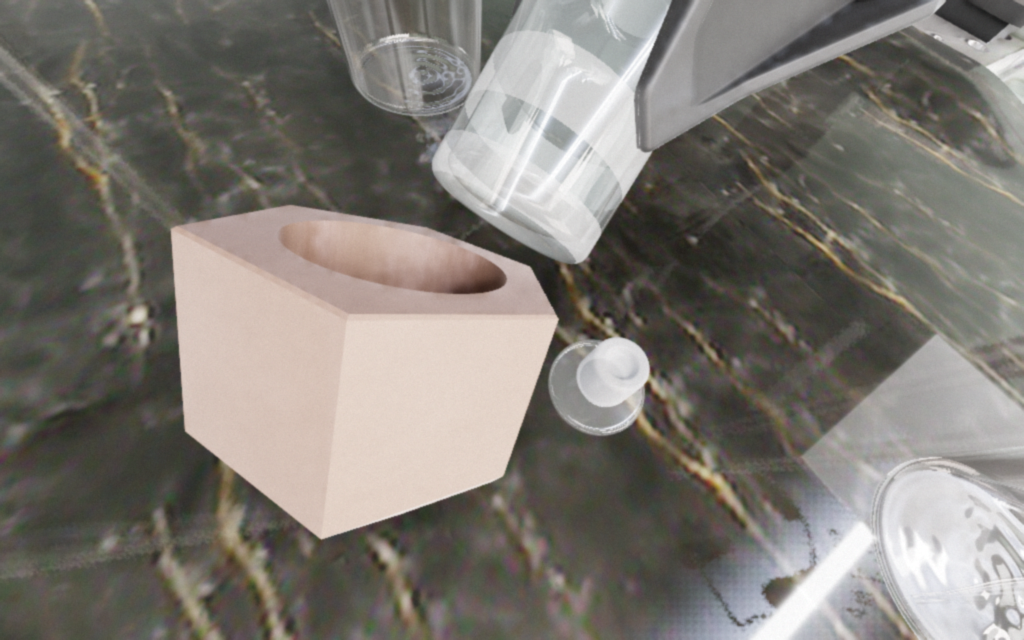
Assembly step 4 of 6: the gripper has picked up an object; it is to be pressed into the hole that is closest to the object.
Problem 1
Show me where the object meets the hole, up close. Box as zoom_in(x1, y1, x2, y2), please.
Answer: zoom_in(110, 0, 690, 580)
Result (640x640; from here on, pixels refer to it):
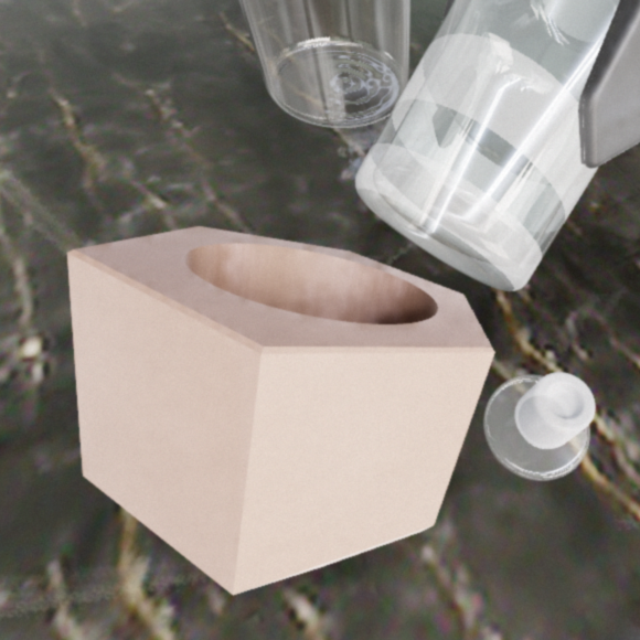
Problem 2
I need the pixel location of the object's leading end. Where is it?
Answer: [435, 246]
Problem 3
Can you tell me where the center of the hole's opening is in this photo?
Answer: [325, 278]
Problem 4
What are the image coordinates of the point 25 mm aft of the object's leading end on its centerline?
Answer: [493, 148]
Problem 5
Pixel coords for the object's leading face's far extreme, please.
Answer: [420, 249]
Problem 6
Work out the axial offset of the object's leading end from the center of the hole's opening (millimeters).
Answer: 10
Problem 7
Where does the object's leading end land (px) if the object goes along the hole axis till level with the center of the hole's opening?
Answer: [424, 286]
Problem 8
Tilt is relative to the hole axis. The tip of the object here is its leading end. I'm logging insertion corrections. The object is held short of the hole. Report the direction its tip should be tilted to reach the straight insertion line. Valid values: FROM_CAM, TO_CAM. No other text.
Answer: FROM_CAM
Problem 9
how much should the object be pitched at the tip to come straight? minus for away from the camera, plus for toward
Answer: -13°
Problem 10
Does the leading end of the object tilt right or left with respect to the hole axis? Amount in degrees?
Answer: 18 degrees left
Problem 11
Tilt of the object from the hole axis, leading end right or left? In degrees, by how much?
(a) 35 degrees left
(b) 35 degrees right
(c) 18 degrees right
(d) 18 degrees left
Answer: d
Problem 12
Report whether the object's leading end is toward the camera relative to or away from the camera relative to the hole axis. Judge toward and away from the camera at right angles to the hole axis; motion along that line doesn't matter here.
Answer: away
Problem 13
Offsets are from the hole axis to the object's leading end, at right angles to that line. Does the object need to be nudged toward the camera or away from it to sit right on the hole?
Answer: Toward it
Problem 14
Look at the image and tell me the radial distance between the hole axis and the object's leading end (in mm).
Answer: 25
